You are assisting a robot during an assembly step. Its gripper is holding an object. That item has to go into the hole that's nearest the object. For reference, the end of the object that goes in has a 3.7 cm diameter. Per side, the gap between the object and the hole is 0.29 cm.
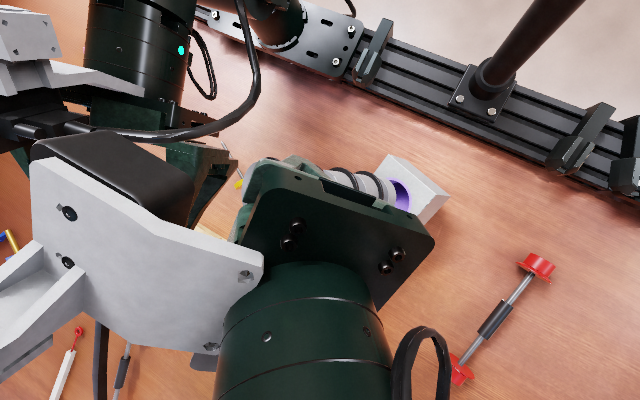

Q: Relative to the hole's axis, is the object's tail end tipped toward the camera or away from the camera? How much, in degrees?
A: Away, 4°
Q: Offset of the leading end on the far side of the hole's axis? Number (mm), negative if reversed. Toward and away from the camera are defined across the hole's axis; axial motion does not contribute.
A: 0.9
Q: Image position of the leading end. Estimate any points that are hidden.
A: [378, 196]
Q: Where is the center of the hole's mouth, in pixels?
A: [388, 201]
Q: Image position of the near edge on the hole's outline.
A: [409, 203]
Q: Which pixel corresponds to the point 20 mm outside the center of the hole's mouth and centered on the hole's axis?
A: [378, 201]
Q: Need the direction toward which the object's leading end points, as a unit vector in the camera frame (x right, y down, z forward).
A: [0.71, 0.01, 0.70]
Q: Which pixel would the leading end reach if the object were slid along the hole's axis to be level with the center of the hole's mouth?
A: [387, 197]
